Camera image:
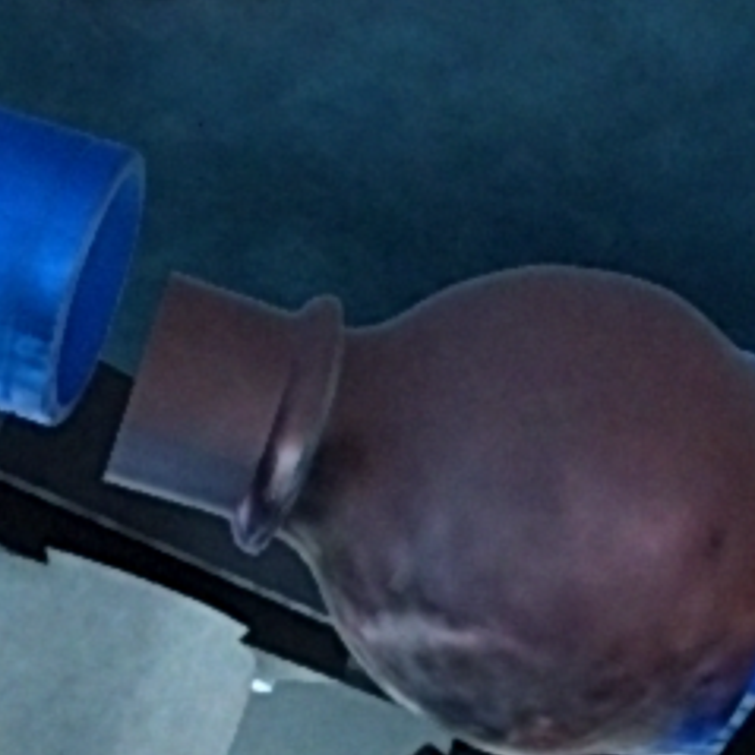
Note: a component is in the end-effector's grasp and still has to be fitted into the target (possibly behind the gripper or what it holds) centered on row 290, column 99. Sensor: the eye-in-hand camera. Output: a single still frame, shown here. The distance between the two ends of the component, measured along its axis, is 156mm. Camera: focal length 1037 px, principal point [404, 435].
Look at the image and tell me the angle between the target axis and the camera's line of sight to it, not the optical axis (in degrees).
80.1

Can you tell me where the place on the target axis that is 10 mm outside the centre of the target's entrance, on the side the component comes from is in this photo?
[192, 321]

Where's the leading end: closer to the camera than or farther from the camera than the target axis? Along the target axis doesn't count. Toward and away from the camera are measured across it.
farther

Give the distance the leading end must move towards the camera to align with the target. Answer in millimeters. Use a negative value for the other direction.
10.0

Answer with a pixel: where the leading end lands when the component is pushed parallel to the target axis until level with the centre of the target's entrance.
[93, 360]

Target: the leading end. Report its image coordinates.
[134, 373]

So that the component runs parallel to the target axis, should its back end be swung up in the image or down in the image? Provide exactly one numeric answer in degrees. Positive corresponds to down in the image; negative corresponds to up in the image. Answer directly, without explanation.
-0.4

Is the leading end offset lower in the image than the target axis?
yes

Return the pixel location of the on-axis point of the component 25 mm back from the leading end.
[338, 441]

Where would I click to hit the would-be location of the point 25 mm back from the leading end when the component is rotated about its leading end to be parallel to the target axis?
[340, 440]

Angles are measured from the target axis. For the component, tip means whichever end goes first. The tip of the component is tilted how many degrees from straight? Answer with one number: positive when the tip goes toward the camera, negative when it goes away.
+5.2°

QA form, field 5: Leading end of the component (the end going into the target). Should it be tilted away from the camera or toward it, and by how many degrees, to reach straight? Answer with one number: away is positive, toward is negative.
5.2°

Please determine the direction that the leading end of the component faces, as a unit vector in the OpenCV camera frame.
[-0.92, -0.31, -0.23]

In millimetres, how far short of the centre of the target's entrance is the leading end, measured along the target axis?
4.8 mm
